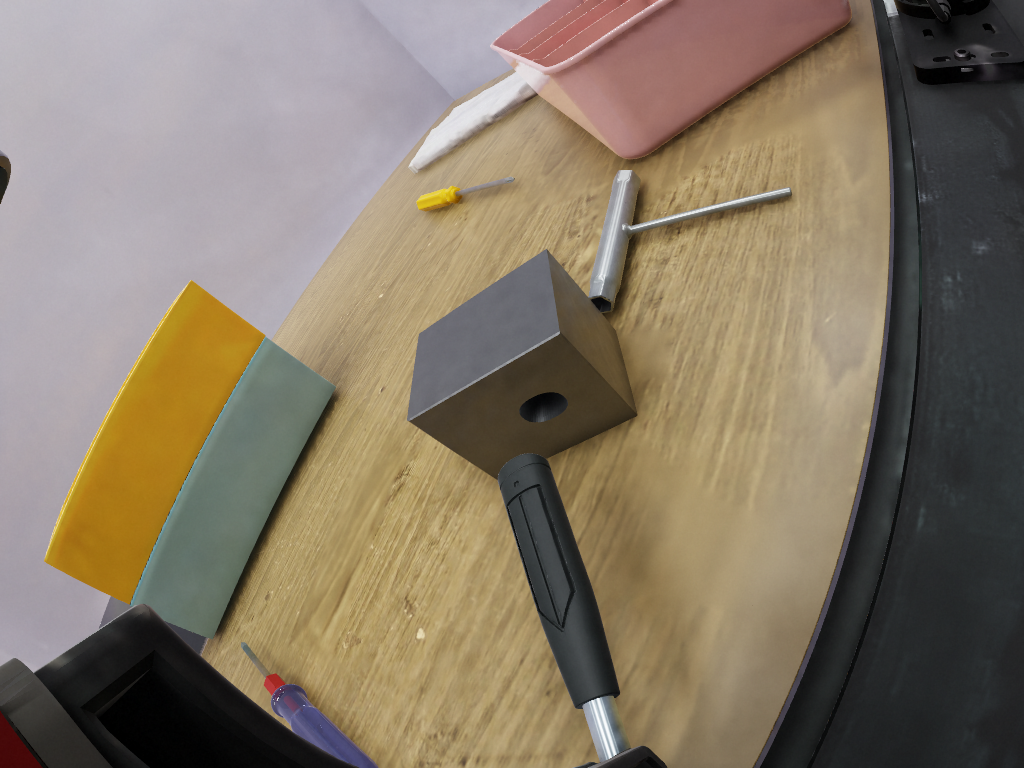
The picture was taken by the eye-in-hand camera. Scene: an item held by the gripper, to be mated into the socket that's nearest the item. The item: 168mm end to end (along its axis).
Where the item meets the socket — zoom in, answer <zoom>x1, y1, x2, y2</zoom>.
<zoom>350, 350, 660, 660</zoom>
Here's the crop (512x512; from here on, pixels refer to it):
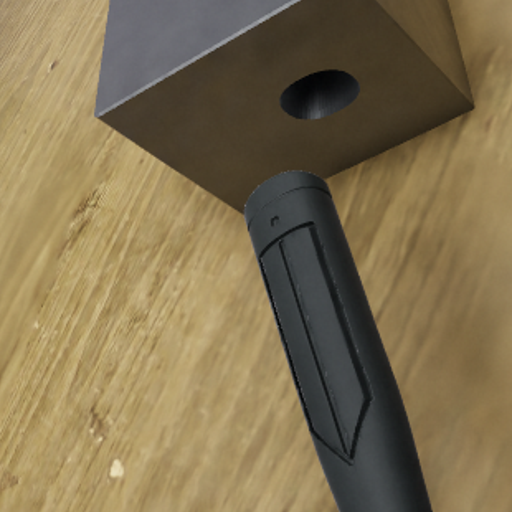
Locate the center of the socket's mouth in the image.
[319, 95]
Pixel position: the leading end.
[283, 193]
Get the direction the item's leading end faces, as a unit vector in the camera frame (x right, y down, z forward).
[-0.22, -0.63, 0.74]
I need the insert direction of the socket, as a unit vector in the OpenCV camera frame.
[-0.03, -0.73, 0.68]
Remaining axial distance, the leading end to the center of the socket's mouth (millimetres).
28.7 mm
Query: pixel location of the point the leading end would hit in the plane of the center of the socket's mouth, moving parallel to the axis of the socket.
[278, 88]
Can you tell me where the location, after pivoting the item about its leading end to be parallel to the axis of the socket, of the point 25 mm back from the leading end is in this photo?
[289, 302]
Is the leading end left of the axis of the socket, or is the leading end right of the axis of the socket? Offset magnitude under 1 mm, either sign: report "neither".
Left
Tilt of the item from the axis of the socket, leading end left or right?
Left
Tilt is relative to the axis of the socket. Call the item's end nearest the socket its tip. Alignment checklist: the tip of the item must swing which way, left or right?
right
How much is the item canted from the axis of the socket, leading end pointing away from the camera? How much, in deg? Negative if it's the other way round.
5
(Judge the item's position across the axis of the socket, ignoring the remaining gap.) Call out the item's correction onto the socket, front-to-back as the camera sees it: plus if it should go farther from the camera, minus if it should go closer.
+3.5 mm
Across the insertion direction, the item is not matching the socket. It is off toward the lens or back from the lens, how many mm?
Toward the lens, 3.5 mm.
